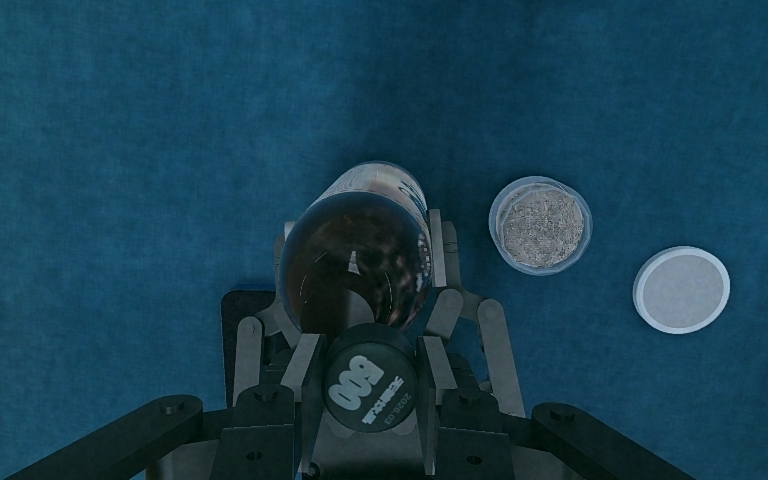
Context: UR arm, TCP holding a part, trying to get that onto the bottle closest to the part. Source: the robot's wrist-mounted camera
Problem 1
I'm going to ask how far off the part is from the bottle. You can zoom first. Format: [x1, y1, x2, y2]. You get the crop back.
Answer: [250, 210, 520, 480]
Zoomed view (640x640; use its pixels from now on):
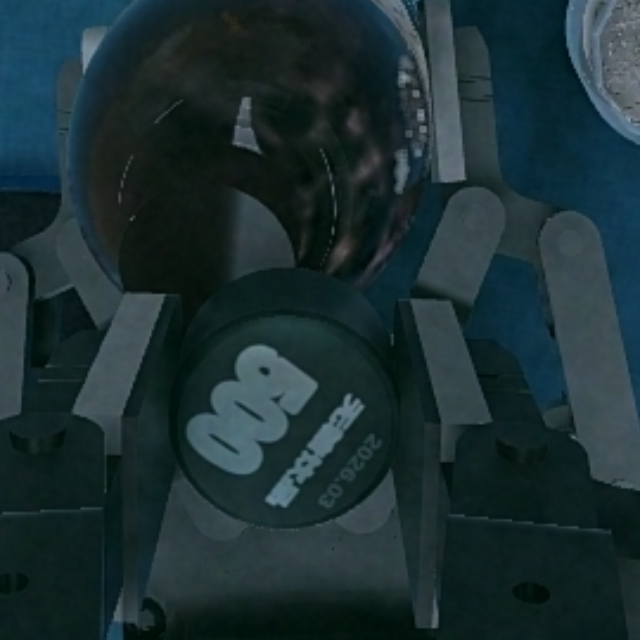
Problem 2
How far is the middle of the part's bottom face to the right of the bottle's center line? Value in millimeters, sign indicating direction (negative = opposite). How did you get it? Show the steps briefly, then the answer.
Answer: Leading end at (287, 368), bottle at (206, 267)
Gap along the axis ≈ 8.3 mm
Pushed straight on, it lands at (292, 339)
Its miss has a component of 101.3 px to the right
Scale that way ≈ 7.37 px/mm
Offset = 101.3 / 7.37 = 13.7 mm
Answer: 13.7
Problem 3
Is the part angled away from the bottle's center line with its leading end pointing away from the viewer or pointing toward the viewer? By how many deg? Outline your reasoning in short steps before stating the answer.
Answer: If it were straight, the part would be seen about 28° from end-on
It's seen about 25° from end-on
Its rear end leans 28 - 25 = 3° toward the viewer, so its leading end points away from the viewer
Answer: Away, 3 deg
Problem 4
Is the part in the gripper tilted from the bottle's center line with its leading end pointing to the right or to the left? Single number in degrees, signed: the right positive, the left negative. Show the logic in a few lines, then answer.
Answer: Leading end at (287, 368)
10 mm back along its center line: (285, 404)
If it were straight, that would be at (280, 407)
The difference has a component of 4.0 px to the right
At about 8.19 px/mm, that's 4.0 / 8.19 = 0.5 mm
Its rear end leans asin(0.5 / 10) = 3° that way, so its leading end points to the left
Answer: -3
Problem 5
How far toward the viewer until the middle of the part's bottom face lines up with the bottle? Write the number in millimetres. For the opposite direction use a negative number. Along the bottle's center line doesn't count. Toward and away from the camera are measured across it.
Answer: 7.1
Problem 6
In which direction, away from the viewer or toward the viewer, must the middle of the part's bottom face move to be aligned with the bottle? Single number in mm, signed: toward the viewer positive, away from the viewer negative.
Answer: 7.1
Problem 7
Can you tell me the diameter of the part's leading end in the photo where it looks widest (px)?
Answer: 215 px
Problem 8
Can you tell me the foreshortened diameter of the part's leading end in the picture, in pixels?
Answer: 200 px
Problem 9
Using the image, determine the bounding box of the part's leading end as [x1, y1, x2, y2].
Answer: [180, 266, 394, 467]
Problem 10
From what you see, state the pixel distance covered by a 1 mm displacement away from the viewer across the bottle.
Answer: 6.8
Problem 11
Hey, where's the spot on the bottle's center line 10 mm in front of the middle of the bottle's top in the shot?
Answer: (194, 298)
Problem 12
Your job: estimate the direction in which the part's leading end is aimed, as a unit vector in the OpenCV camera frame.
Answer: [-0.01, -0.19, 0.98]
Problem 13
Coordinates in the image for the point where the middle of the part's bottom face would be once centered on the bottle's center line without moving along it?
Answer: (197, 293)
